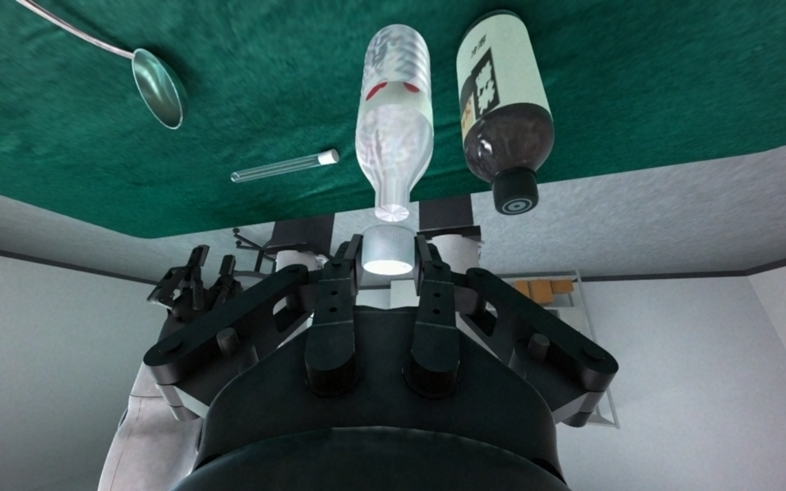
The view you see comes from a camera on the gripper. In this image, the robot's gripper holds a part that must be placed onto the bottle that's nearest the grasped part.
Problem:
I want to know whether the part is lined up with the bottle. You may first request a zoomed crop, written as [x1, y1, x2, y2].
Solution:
[300, 120, 470, 290]
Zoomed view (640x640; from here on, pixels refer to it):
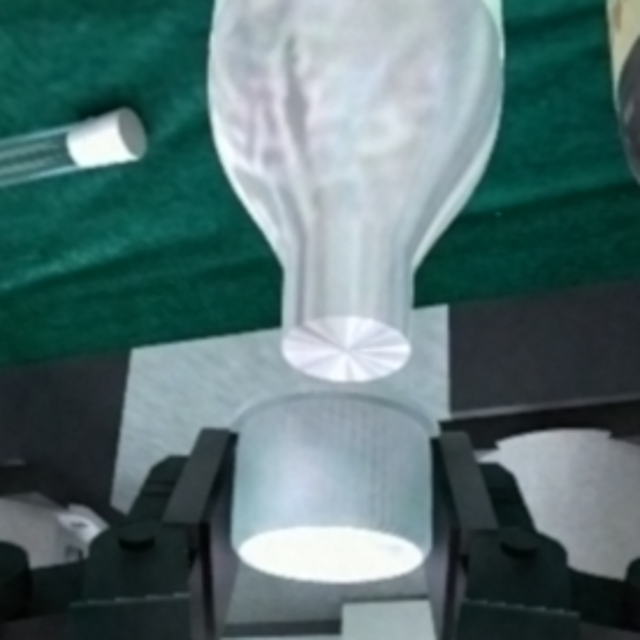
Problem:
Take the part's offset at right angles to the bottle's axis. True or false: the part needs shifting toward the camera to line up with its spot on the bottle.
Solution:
False
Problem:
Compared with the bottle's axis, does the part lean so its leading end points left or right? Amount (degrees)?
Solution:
Left, 0.4°
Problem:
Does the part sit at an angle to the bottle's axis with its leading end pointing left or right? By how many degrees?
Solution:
Left, 0.4°
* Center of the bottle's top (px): (345, 351)
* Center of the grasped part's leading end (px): (334, 430)
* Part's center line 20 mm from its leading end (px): (331, 544)
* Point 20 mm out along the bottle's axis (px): (342, 441)
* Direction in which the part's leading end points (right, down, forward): [0.02, -0.92, 0.38]
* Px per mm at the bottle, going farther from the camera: 2.4
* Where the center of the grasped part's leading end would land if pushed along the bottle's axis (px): (340, 285)
